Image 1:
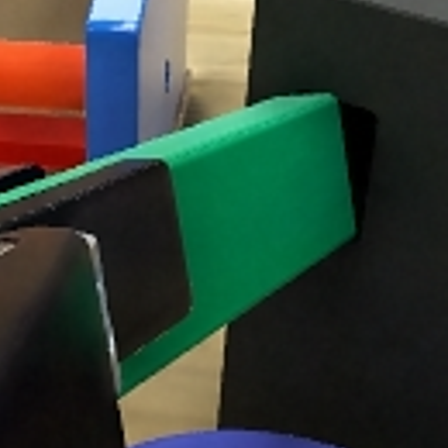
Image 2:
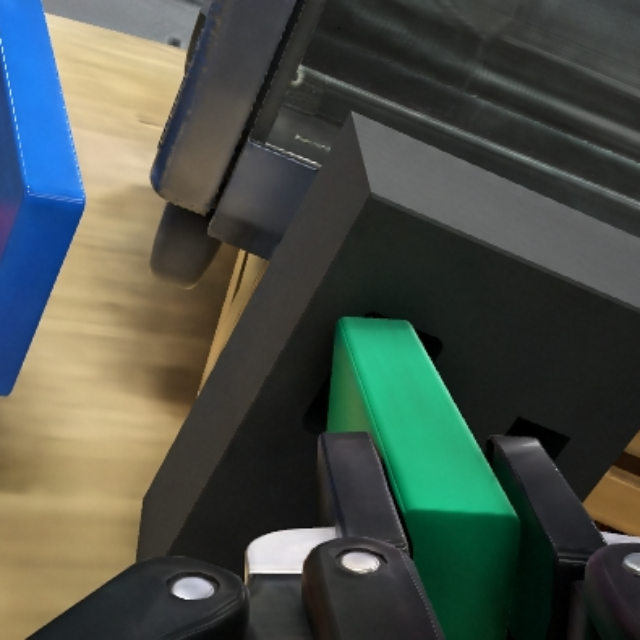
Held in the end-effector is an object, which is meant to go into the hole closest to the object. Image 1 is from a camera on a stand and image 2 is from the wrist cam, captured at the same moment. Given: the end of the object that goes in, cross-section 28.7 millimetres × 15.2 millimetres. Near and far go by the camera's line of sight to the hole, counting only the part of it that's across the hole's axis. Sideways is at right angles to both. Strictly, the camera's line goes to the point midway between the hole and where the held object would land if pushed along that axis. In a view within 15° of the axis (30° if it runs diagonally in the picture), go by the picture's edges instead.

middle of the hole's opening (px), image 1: [327, 167]
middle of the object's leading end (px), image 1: [313, 165]
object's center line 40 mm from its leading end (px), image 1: [205, 220]
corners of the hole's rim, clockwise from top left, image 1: [295, 86], [378, 113], [359, 246], [281, 216]
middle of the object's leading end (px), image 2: [368, 386]
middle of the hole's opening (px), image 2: [370, 385]
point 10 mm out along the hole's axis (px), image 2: [375, 412]
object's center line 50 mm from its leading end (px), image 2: [403, 487]
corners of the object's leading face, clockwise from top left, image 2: [336, 315], [413, 319], [398, 454], [324, 450]
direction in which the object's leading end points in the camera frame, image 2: [0.05, -0.27, 0.96]
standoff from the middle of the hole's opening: 3.6 mm
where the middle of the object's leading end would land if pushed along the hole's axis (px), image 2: [366, 376]
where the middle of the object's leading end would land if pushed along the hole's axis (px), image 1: [320, 157]

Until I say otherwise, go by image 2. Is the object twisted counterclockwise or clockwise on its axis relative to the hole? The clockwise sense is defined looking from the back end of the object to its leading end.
counterclockwise

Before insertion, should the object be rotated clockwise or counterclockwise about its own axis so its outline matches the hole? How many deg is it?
clockwise, 21 degrees

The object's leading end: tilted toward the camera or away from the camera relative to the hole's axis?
away

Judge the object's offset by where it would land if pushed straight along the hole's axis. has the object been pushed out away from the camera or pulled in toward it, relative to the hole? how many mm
pulled in toward the camera, 2.3 mm

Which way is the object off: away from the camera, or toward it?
toward

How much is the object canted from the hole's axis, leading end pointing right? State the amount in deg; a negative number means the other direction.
-3

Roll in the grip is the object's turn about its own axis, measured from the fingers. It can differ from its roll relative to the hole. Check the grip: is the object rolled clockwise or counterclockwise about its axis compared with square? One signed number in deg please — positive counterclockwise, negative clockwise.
-2

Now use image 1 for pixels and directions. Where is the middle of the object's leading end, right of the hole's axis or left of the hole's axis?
left

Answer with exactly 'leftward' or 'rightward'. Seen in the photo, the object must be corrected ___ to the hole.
rightward
